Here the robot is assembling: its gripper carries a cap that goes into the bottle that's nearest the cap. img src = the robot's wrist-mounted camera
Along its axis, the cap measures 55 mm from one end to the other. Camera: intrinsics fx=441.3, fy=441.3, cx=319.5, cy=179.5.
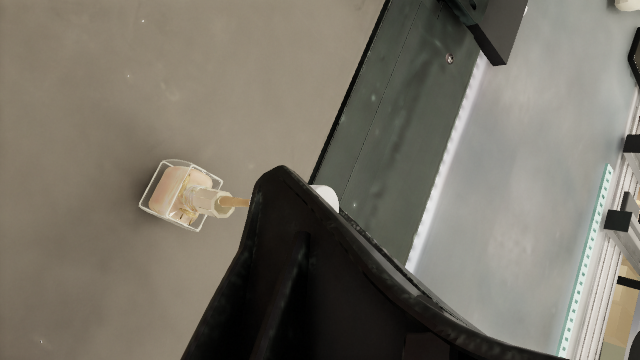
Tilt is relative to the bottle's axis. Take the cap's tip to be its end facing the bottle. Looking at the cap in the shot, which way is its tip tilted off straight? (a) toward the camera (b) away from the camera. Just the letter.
a

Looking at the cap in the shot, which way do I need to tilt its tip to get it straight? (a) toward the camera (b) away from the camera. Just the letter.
b

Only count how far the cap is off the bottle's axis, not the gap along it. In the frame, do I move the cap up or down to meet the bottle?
down

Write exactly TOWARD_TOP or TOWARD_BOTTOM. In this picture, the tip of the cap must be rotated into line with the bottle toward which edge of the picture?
TOWARD_TOP

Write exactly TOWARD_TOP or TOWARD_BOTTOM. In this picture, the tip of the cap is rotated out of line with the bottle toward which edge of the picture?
TOWARD_BOTTOM

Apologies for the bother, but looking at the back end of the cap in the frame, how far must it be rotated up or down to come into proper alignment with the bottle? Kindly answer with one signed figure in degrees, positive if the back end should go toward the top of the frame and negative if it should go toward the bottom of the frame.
-5.5°

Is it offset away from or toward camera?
Toward

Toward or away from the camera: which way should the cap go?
Away from the camera
